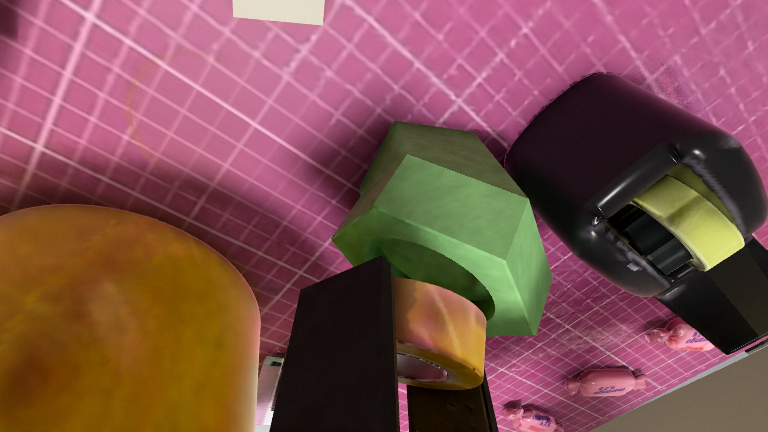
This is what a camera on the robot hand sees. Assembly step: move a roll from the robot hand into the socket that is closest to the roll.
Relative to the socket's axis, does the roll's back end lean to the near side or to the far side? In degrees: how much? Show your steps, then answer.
Leading end at (408, 311)
10 mm back along its center line: (402, 344)
If it were straight, that would be at (393, 341)
The difference has a component of 0.3 px to the near side
At about 0.91 px/mm, that's 0.3 / 0.91 = 0.3 mm
Its back end leans asin(0.3 / 10) = 2° that way, so its leading end points to the far side
Final answer: Near side, 2°
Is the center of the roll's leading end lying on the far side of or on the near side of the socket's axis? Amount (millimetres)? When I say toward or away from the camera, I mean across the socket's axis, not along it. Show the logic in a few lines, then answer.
Leading end at (408, 311), socket at (424, 284)
Gap along the axis ≈ 12.2 mm
Pushed straight in, it lands at (425, 278)
Its miss has a component of 5.8 px to the near side
Scale that way ≈ 1.29 px/mm
Offset = 5.8 / 1.29 = 4.5 mm
Final answer: Near side, 4.5 mm
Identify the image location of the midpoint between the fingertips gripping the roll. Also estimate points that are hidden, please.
(399, 322)
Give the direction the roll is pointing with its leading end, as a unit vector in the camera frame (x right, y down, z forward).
[0.21, -0.80, 0.56]
